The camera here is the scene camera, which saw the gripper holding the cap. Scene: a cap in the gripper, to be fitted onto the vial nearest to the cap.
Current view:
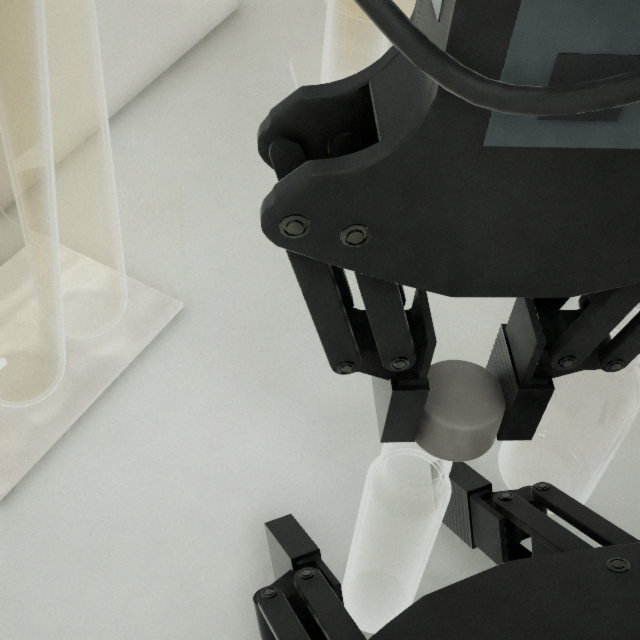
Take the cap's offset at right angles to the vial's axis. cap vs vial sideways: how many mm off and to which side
6 mm, right

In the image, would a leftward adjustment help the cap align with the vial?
Yes

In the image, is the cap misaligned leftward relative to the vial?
No

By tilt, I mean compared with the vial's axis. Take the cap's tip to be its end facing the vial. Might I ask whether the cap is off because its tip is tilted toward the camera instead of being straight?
Yes

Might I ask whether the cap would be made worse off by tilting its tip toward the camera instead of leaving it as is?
Yes

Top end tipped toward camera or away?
away

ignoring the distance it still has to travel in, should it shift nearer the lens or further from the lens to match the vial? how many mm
nearer the lens, 6 mm

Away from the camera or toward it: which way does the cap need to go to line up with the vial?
toward
